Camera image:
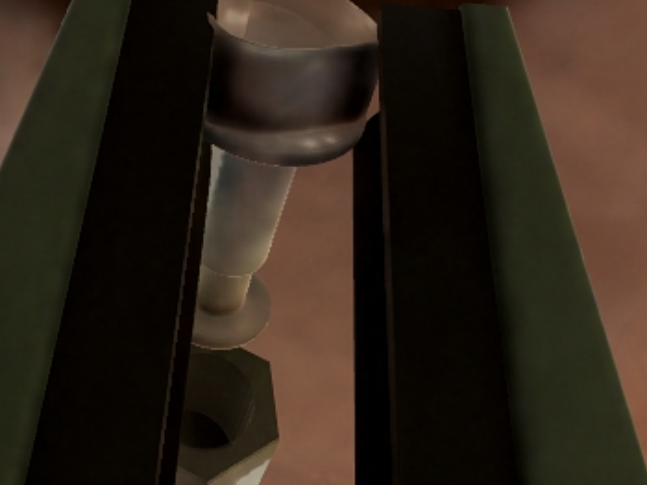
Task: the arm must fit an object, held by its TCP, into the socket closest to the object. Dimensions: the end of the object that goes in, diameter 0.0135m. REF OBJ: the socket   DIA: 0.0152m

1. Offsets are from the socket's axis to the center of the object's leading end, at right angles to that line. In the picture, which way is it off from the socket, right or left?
left

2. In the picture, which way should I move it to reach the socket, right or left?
right

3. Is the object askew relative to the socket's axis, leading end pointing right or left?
right

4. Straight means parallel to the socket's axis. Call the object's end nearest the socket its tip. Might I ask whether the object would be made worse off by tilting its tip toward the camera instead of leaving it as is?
Yes

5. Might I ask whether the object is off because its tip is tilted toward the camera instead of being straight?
Yes

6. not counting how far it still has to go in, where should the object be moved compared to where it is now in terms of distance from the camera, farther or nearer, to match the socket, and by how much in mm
farther, 5 mm

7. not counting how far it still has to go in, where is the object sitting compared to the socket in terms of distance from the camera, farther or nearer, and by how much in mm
nearer, 5 mm

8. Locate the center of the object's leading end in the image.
[213, 308]

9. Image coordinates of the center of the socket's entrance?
[202, 398]

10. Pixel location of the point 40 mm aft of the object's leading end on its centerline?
[288, 27]

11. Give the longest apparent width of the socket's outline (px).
106 px

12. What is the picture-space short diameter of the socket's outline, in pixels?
95 px

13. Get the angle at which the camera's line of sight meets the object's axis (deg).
42.2°

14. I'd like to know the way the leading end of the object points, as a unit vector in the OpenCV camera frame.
[-0.26, 0.77, 0.58]

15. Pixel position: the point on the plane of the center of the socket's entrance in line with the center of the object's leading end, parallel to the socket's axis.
[176, 424]

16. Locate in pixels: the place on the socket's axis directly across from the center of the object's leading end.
[242, 282]
